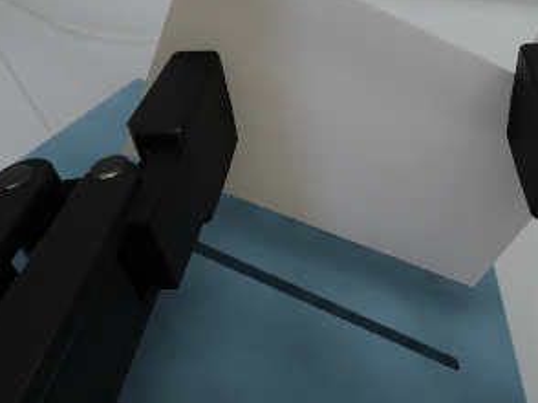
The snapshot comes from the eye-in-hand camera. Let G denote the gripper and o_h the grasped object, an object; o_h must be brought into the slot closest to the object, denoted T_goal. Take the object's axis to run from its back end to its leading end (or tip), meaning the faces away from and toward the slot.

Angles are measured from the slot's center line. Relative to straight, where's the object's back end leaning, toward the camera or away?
It's leaning toward the camera.
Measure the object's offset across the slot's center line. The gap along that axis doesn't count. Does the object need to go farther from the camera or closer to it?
Closer to the camera, by 6 mm.
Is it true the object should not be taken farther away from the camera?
Yes
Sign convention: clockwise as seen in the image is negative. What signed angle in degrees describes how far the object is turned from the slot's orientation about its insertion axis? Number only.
5
